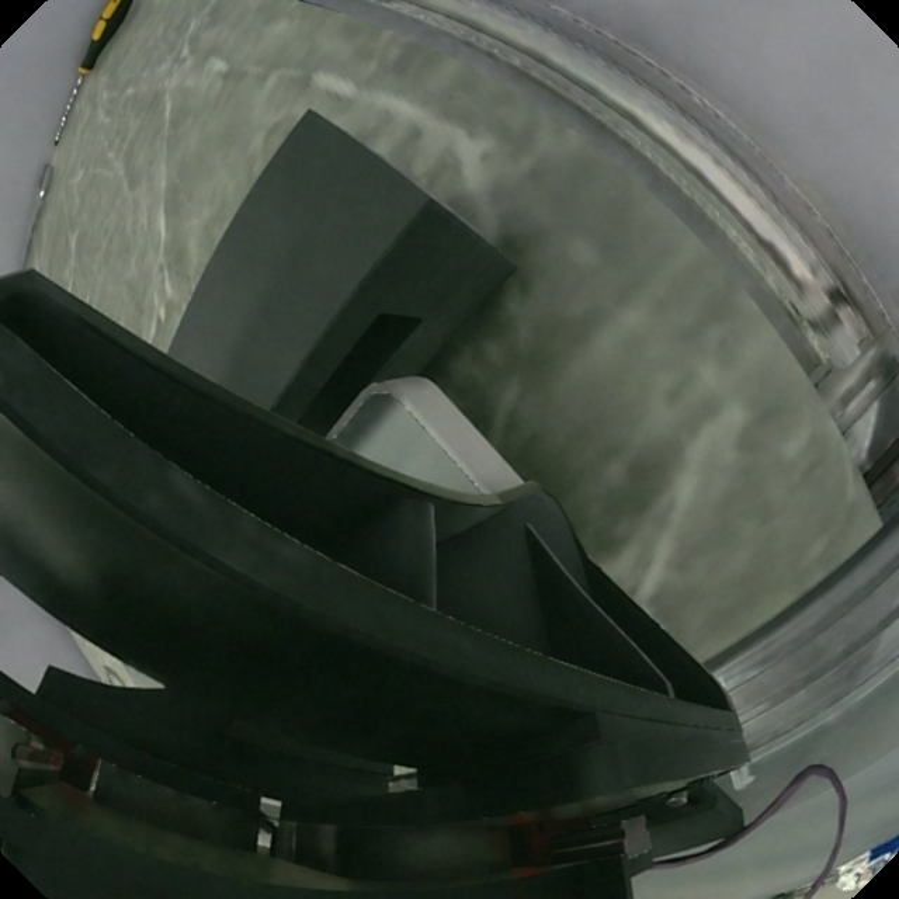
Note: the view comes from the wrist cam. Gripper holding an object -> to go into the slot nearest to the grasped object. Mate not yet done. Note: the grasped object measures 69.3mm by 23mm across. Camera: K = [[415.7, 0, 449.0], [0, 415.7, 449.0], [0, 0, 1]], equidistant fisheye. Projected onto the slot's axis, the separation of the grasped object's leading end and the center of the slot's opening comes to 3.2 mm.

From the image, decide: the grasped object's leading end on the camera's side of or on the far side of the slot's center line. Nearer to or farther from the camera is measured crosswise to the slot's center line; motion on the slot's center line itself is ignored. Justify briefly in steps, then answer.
Leading end at [335, 442], slot at [325, 413]
Gap along the axis ≈ 3.2 mm
Pushed straight in, it lands at [329, 435]
Its miss has a component of 18.7 px away from the camera
Scale that way ≈ 0.93 px/mm
Offset = 18.7 / 0.93 = 20.1 mm
=> far side

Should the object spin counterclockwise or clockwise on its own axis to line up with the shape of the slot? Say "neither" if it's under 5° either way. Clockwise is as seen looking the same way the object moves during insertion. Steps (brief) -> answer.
Across its leading end, its midline runs from [294, 495] to [391, 375]
Matched to the slot, that would run from [293, 495] to [391, 375]
So it's rolled about 0°
=> neither

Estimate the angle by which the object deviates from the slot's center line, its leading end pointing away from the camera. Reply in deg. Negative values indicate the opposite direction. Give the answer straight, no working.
1

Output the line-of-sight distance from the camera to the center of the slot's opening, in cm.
11.6 cm
